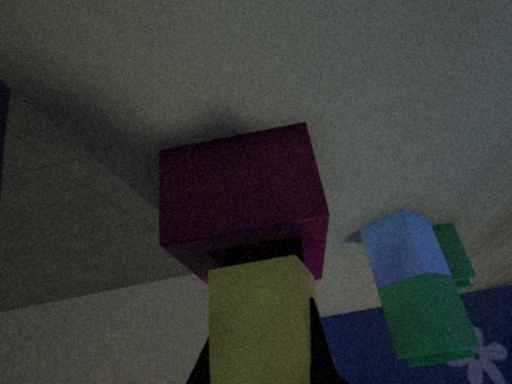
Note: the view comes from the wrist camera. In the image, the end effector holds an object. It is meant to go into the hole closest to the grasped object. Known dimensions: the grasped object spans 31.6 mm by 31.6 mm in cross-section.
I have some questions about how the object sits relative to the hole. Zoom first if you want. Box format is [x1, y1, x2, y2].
[160, 174, 370, 384]
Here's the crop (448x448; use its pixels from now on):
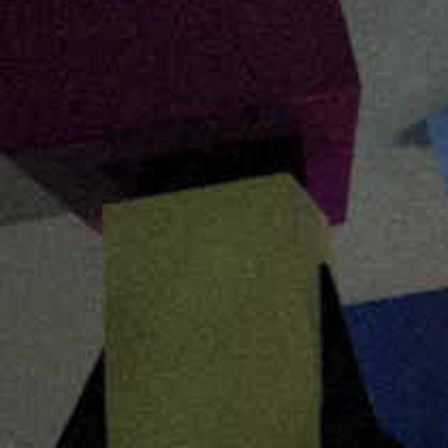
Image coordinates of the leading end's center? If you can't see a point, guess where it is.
(223, 211)
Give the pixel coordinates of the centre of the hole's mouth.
(213, 177)
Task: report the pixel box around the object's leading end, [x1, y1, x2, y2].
[101, 170, 328, 242]
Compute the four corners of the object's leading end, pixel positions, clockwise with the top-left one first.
(101, 204), (290, 170), (328, 217), (172, 242)
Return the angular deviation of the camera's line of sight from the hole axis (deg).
72.5 degrees
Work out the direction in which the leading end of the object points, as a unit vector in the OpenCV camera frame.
[-0.08, -0.88, 0.48]
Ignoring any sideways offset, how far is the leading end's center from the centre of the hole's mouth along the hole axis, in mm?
5.5 mm
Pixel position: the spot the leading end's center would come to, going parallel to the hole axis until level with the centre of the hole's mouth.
(218, 181)
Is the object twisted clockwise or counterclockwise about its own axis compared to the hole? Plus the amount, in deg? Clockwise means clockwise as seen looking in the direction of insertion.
Counterclockwise, 10.9 degrees
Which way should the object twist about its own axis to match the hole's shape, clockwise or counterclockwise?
Clockwise
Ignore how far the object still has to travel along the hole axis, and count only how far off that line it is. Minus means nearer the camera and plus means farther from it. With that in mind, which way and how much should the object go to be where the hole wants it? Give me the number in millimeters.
-2.4 mm
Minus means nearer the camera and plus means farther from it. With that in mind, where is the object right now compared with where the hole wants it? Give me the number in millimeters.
+2.4 mm
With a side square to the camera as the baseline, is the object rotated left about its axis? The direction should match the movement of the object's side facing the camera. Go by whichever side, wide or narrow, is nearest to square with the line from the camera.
Yes
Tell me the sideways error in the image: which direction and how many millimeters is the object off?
Right, 0.8 mm
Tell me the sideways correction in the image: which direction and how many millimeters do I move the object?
Left, 0.8 mm
